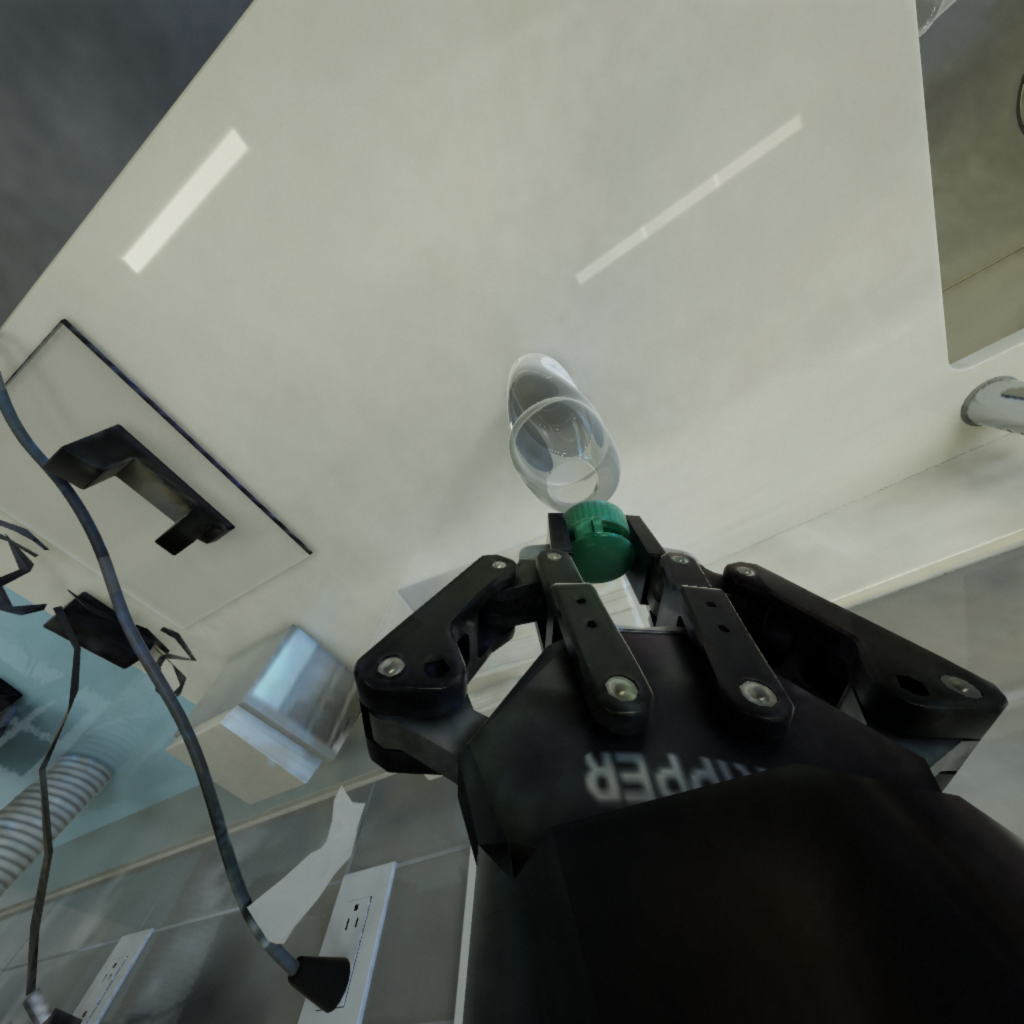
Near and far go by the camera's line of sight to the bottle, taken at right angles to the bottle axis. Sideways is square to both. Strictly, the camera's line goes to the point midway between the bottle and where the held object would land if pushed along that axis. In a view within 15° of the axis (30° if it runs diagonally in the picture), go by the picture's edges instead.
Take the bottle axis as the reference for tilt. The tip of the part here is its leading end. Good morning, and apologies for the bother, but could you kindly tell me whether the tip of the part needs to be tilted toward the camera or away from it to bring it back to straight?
Away
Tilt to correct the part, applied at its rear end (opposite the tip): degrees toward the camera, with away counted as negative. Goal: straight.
10.0°
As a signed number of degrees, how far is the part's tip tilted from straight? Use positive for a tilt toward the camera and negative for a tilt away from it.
+10.0°
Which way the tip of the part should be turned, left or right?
It should be turned to the left.
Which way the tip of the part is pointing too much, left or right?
It points too much to the right.
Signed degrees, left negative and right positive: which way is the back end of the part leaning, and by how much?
-4.3°
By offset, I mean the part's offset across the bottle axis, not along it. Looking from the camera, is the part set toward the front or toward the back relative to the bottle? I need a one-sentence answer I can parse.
It is set toward the back.
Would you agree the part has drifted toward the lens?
No
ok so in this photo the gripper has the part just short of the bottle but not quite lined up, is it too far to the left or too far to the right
too far to the right
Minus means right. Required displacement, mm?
2.6 mm
